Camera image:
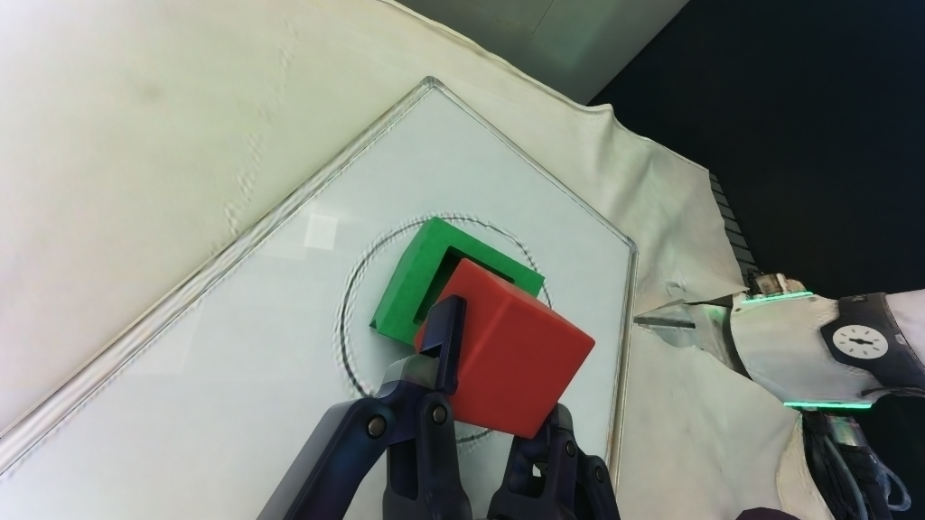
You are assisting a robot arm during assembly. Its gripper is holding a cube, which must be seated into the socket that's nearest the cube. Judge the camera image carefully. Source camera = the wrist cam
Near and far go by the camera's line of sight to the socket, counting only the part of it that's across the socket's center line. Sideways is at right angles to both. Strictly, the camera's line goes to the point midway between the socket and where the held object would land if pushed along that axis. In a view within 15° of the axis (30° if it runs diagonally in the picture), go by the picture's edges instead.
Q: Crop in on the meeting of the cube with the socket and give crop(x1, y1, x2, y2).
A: crop(390, 210, 590, 410)
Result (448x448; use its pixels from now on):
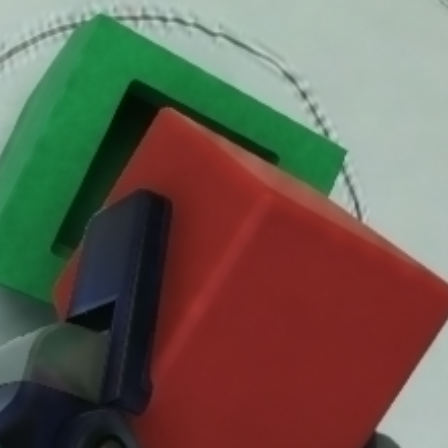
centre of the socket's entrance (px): (172, 201)
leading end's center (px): (190, 237)
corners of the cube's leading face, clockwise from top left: (161, 102), (317, 189), (214, 352), (48, 291)
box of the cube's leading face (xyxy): [48, 102, 317, 352]
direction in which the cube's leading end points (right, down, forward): [-0.32, -0.27, 0.91]
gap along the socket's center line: 25.4 mm
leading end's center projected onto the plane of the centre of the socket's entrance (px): (157, 220)
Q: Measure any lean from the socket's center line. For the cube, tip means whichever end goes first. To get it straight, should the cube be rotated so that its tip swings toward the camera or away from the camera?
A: Away from the camera
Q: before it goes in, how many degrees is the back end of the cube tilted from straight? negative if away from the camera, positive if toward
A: -7.9°
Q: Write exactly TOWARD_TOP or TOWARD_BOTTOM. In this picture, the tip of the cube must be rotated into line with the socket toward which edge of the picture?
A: TOWARD_BOTTOM
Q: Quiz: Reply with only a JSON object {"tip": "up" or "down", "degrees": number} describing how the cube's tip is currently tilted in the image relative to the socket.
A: {"tip": "up", "degrees": 13.7}
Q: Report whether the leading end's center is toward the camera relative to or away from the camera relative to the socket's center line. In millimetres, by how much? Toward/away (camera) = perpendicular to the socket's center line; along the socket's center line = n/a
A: toward, 1.7 mm
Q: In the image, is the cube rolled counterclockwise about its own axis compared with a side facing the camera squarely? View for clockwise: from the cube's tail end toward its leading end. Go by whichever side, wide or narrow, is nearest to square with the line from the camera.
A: yes
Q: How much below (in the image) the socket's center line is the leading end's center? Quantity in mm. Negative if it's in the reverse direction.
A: 6.5
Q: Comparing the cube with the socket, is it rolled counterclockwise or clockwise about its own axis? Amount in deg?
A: clockwise, 1.0°
